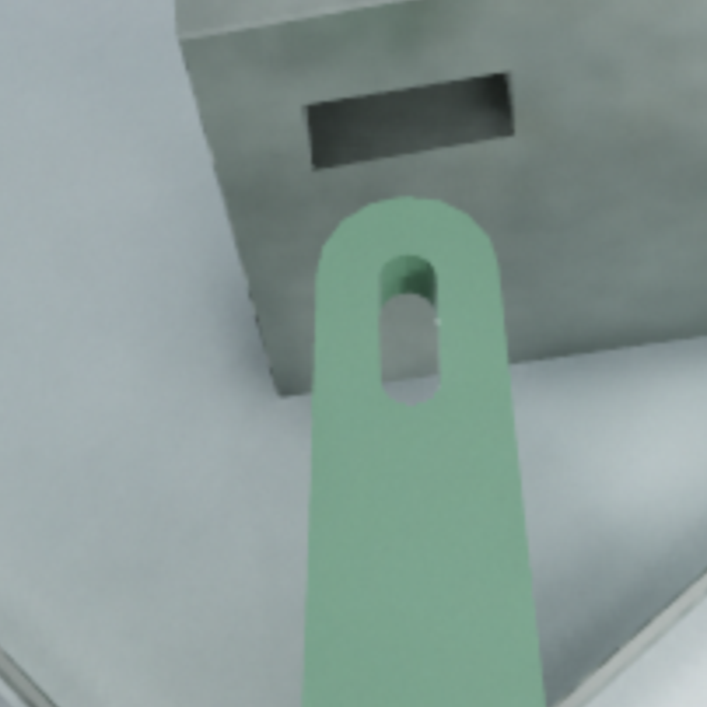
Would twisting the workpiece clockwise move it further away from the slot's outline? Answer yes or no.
Yes

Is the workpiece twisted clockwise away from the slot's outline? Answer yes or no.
Yes

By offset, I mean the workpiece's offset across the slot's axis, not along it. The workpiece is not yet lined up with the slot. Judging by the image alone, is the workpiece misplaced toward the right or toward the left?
Toward the left

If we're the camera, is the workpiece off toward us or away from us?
toward us

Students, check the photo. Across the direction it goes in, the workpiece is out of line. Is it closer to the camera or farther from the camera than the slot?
Closer

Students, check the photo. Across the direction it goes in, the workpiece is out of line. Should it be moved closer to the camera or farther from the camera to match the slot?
Farther

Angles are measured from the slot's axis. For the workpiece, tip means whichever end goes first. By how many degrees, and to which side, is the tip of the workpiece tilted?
3.7° to the right
